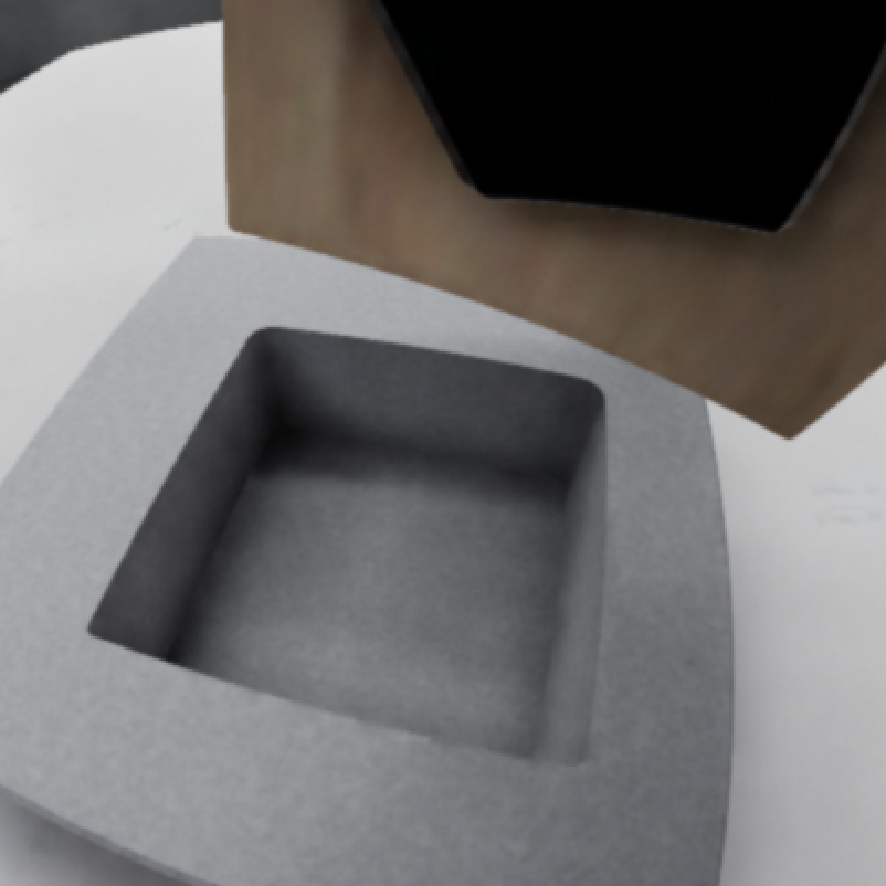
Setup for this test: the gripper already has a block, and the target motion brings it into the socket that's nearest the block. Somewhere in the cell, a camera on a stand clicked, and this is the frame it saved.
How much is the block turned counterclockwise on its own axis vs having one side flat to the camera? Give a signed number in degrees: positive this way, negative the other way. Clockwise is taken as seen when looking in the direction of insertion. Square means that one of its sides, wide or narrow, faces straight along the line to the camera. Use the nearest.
9.4
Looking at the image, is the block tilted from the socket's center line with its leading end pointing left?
Yes
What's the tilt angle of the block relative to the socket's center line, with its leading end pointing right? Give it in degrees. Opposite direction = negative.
-11.8
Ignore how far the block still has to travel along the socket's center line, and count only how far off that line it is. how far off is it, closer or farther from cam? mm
farther, 25.8 mm
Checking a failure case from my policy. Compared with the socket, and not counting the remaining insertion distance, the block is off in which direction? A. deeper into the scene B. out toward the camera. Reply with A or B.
A
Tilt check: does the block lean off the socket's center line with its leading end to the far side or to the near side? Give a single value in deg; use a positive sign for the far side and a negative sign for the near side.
9.7
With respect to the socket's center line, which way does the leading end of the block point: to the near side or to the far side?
Far side
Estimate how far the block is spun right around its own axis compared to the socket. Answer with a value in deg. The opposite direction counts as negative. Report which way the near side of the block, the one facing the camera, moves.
-0.5
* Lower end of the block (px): [554, 166]
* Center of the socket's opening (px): [384, 490]
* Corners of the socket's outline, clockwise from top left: [256, 324], [604, 383], [584, 768], [83, 633]
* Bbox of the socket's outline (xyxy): [83, 324, 604, 768]
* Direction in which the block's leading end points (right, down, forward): [-0.07, 0.40, 0.91]
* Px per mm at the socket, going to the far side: 6.2
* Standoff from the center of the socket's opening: 35.2 mm
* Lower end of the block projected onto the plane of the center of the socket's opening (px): [516, 378]
